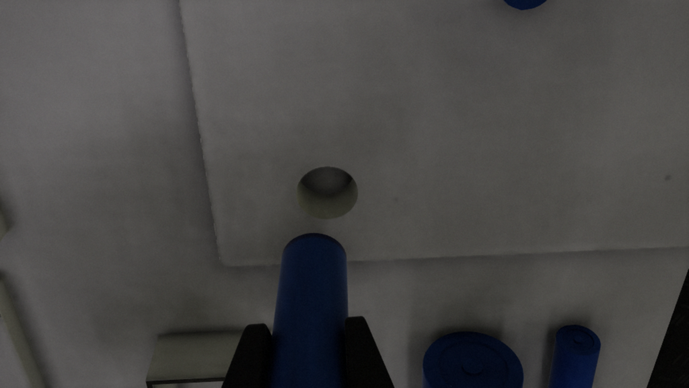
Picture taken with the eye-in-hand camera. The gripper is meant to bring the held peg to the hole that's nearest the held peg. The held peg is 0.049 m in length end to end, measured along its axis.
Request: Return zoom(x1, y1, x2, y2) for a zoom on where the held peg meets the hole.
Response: zoom(150, 98, 440, 388)
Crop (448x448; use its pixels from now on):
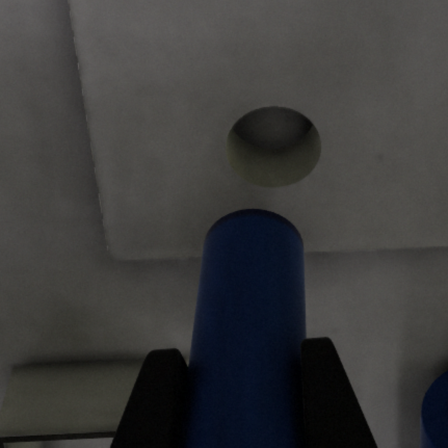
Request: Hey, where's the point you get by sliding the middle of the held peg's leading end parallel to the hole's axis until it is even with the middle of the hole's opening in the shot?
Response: (253, 170)
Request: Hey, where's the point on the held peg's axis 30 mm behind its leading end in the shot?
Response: (247, 386)
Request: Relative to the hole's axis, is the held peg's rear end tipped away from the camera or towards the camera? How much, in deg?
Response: towards, 0.4°
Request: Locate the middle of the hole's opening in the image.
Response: (273, 148)
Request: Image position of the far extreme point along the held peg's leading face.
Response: (255, 287)
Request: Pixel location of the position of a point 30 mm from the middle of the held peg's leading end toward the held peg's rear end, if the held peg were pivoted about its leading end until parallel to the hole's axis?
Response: (254, 387)
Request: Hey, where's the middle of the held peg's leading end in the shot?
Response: (253, 248)
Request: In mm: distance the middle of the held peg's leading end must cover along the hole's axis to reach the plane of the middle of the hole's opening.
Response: 22.8 mm
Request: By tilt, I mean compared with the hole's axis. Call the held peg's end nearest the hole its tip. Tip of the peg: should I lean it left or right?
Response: Left.
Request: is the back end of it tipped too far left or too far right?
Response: left
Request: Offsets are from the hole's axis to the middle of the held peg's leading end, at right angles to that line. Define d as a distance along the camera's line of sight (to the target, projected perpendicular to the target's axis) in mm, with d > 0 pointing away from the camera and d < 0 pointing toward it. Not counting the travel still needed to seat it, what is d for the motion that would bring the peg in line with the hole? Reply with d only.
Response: -4.5
